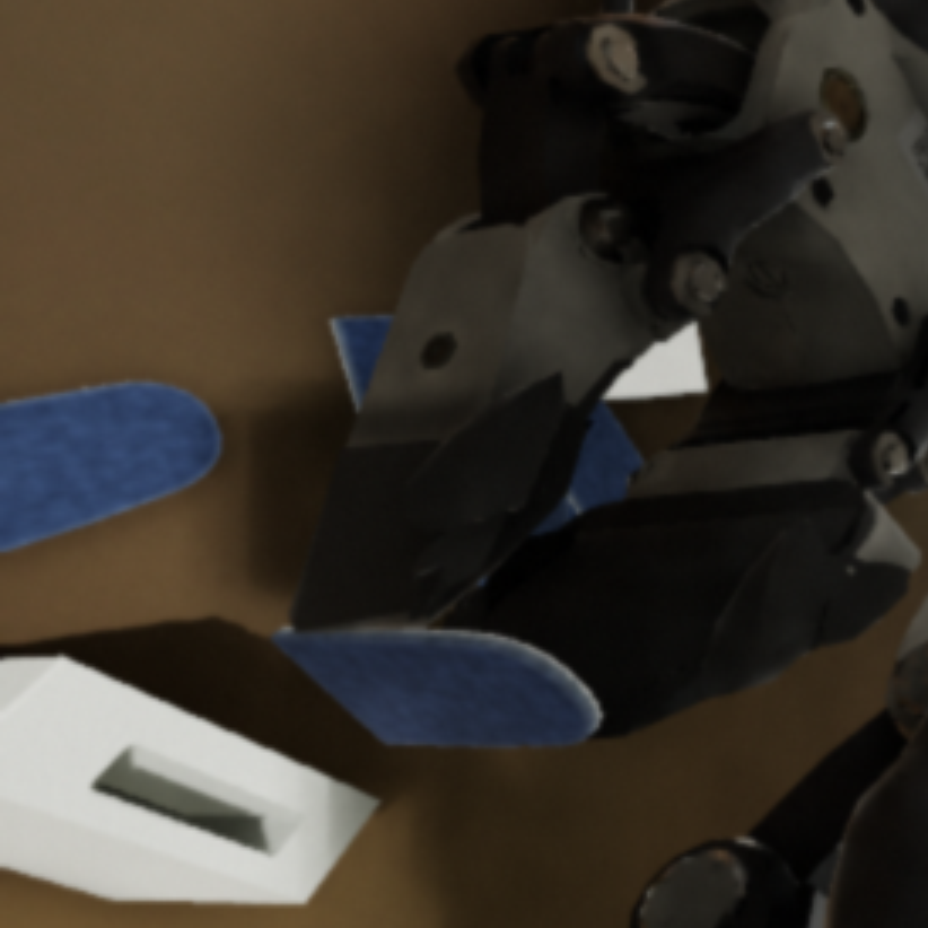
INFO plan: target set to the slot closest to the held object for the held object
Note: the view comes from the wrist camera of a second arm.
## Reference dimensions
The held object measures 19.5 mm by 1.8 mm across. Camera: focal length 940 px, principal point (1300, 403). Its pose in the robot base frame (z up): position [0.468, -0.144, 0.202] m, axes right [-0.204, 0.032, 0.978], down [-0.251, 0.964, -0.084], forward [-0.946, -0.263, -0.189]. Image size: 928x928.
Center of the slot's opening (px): (206, 802)
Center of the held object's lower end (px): (335, 687)
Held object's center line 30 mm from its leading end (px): (531, 691)
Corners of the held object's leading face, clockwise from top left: (266, 637), (282, 625), (397, 733), (384, 745)
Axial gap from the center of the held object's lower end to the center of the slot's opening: 27 mm
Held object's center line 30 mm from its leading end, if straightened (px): (540, 680)
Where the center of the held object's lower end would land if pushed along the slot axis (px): (169, 693)
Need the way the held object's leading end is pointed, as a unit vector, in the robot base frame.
[-0.03, -0.04, -1.00]
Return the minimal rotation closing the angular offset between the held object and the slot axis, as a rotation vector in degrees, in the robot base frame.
[2, -1, 0]
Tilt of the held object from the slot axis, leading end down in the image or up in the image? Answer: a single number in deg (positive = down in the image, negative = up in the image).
-2
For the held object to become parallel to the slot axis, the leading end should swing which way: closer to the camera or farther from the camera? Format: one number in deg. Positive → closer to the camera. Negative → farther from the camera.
1
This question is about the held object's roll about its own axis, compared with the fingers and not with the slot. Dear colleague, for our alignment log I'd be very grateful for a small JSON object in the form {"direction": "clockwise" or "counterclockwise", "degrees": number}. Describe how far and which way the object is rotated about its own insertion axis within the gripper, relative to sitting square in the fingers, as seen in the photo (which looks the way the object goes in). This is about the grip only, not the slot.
{"direction": "clockwise", "degrees": 12}
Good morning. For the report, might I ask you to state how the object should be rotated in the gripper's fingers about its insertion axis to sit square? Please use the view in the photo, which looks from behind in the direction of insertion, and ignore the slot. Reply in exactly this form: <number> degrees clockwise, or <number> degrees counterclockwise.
12 degrees counterclockwise
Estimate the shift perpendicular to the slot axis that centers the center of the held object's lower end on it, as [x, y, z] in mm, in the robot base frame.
[-6.5, 13.7, 0.0]
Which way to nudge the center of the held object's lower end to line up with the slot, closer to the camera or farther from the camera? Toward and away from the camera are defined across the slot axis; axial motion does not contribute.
Farther
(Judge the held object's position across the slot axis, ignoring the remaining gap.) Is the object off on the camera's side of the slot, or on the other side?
the camera's side
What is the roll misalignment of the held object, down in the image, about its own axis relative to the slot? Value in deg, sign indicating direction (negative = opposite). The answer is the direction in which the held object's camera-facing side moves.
-12
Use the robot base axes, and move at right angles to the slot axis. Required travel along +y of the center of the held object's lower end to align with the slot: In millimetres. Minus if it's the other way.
14
